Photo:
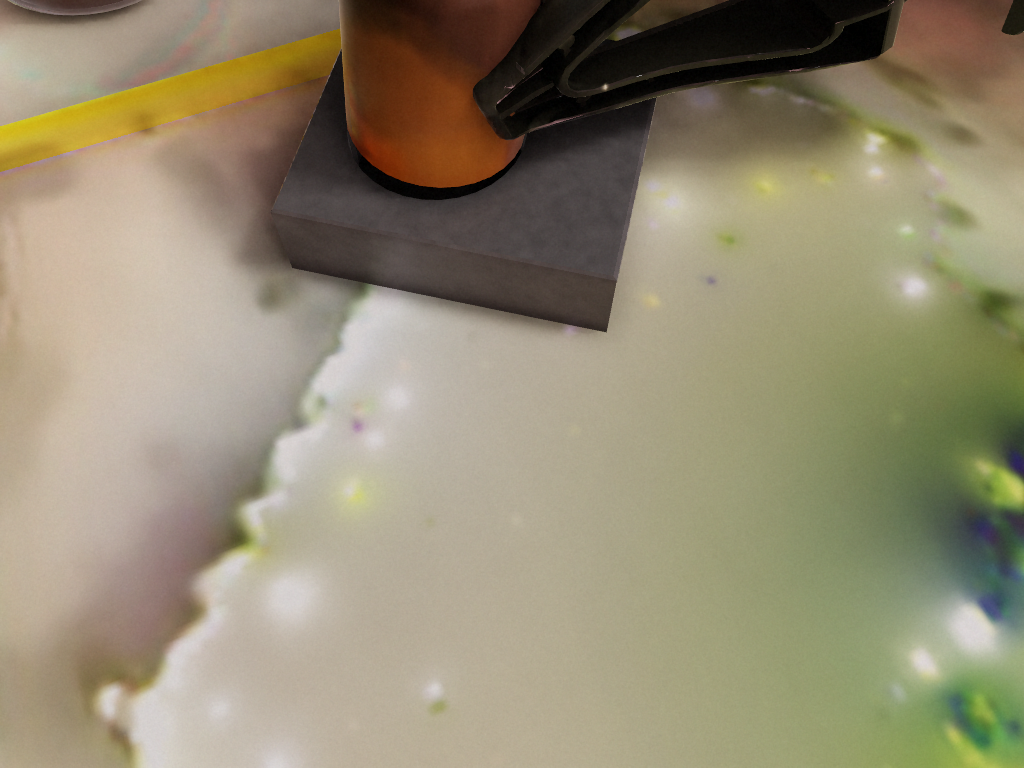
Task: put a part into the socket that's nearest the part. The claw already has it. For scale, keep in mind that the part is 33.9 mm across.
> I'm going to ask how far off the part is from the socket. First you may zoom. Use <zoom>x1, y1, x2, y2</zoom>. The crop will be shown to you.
<zoom>220, 0, 600, 380</zoom>
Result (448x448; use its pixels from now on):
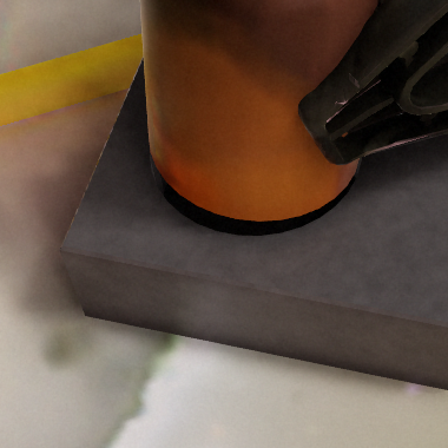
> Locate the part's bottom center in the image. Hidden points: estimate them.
[255, 139]
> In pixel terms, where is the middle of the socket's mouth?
[256, 149]
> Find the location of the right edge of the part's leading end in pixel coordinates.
[359, 139]
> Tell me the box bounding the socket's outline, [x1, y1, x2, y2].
[150, 71, 361, 235]
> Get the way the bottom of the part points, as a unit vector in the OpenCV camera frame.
[-0.11, 0.48, 0.87]
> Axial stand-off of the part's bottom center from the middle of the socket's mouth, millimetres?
3.0 mm
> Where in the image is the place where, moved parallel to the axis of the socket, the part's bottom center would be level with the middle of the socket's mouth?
[257, 152]
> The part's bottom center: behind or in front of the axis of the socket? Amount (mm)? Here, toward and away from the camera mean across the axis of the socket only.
0.6 mm in front
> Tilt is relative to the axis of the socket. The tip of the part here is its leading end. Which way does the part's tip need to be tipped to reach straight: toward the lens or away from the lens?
Away from the lens, by 2°.
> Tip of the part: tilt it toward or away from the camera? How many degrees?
Away, 2°
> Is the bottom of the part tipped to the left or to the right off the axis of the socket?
left
